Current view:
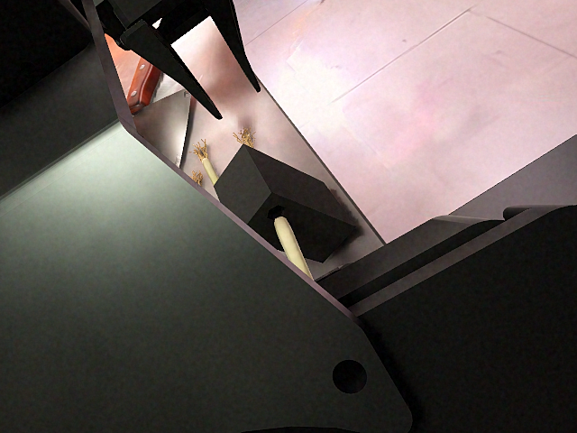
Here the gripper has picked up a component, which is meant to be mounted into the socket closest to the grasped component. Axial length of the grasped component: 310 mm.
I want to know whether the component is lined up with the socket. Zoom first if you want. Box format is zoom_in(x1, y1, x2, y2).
zoom_in(210, 170, 310, 270)
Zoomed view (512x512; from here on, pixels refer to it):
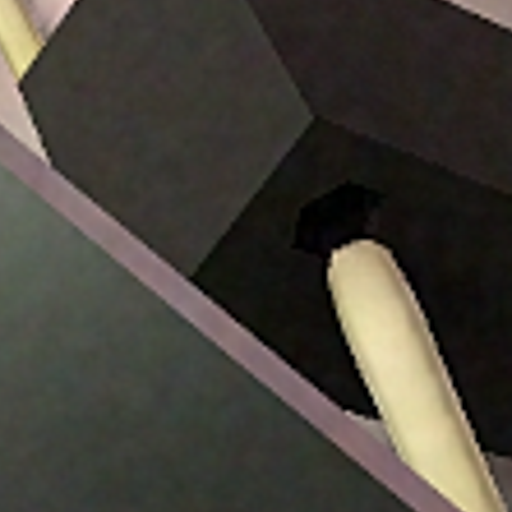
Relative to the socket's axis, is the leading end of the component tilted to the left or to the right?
Right
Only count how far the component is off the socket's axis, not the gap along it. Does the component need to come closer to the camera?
Yes.
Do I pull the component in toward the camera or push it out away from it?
Pull it in toward the camera, 2 mm.
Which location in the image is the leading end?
(352, 253)
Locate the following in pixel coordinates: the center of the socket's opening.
(338, 221)
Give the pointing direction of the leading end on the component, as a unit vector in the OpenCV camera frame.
[-0.31, -0.67, 0.68]
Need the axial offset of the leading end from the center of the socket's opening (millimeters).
2
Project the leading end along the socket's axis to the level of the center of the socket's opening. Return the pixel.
(343, 235)
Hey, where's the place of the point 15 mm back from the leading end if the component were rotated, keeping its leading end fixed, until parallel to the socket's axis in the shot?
(414, 363)
